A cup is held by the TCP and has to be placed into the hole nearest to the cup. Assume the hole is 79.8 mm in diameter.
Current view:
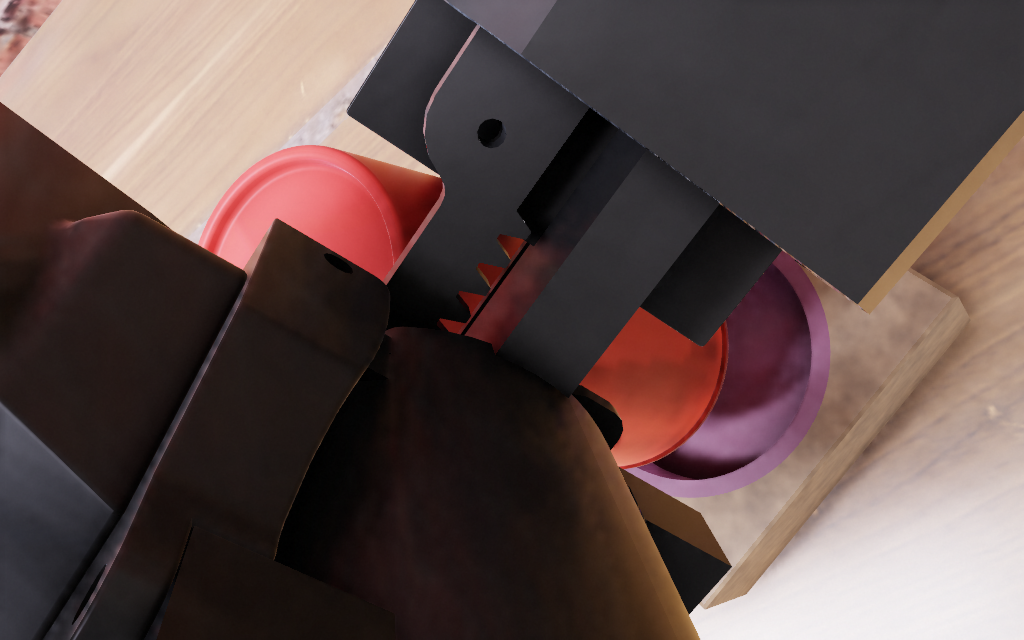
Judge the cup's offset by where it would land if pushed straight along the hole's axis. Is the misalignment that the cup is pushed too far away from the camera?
Yes
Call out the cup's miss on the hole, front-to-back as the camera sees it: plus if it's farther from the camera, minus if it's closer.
+14.0 mm
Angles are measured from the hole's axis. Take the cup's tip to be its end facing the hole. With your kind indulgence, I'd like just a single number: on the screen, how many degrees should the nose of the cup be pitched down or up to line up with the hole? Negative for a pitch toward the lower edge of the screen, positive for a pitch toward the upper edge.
-2.6°
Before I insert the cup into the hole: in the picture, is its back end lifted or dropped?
Dropped
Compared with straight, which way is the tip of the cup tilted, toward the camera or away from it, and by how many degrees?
Away from the camera, 3.2°
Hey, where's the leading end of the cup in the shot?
(610, 347)
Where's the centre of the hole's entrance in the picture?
(684, 354)
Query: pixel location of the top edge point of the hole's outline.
(721, 237)
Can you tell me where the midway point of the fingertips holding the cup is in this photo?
(390, 284)
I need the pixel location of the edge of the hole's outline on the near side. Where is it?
(805, 392)
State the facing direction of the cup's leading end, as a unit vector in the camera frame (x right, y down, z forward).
[0.50, 0.10, 0.86]
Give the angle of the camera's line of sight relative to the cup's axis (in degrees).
24.0
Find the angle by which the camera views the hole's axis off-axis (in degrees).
22.2
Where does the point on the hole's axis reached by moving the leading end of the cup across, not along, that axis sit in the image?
(655, 345)
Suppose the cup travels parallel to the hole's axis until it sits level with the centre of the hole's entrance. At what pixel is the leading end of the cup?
(642, 357)
